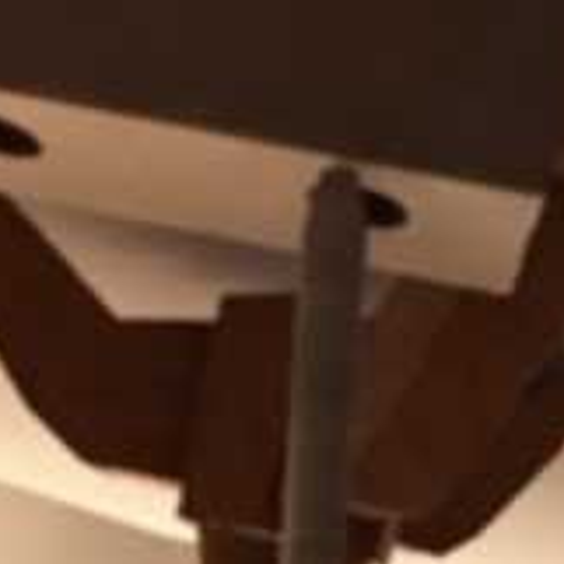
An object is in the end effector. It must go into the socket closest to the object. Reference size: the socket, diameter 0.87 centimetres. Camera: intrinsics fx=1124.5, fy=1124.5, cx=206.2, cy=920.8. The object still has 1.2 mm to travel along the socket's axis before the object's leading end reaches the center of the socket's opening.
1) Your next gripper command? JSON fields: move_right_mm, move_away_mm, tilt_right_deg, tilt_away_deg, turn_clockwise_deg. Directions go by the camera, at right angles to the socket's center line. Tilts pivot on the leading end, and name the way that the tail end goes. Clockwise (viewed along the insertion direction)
{"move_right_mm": 2.0, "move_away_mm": 9.1, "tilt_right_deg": -10, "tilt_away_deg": 3, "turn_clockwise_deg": 0}
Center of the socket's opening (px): [357, 207]
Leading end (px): [338, 174]
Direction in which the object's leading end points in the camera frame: [0.05, -0.98, -0.21]
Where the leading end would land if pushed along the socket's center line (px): [342, 156]
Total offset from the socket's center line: 9.3 mm
